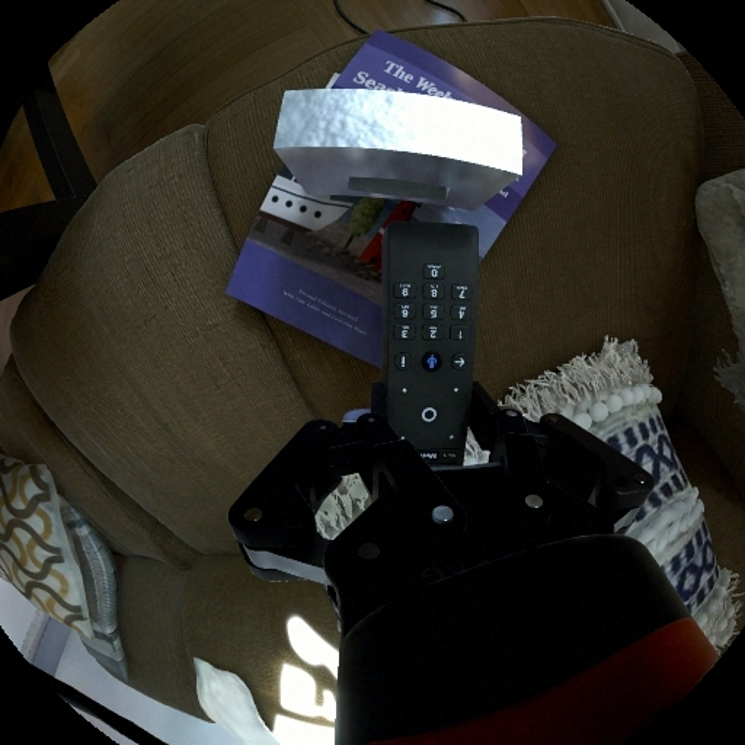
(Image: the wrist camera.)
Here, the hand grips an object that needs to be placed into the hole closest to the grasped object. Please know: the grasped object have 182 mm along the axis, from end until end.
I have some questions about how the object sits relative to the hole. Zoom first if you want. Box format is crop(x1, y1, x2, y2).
crop(230, 160, 680, 610)
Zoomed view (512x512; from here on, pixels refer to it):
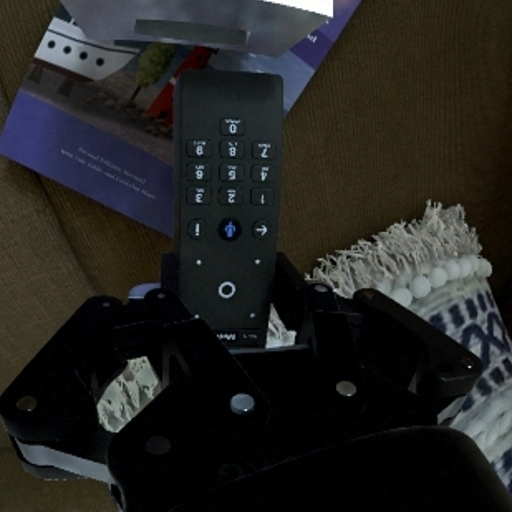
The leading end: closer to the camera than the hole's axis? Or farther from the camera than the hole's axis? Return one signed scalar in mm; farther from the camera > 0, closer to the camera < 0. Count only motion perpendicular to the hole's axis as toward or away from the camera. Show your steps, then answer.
Leading end at (228,74), hole at (191,32)
Gap along the axis ≈ 14.6 mm
Pushed straight in, it lands at (230,43)
Its miss has a component of 7.3 px farther from the camera
Scale that way ≈ 0.72 px/mm
Offset = 7.3 / 0.72 = 10.1 mm
=> 10.1
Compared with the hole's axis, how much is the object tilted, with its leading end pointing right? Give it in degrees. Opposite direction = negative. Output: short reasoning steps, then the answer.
Leading end at (228,74)
50 mm back along its center line: (227,186)
If it were straight, that would be at (217,185)
The difference has a component of 10.1 px right
At about 2.27 px/mm, that's 10.1 / 2.27 = 4.4 mm
Its back end leans asin(4.4 / 50) = 5° that way, so its leading end points left
=> -5
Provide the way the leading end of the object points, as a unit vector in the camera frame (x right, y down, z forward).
[0.00, -0.97, -0.24]
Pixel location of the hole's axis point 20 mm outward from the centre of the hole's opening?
(187,77)
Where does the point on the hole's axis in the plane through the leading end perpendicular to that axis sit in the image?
(188,64)
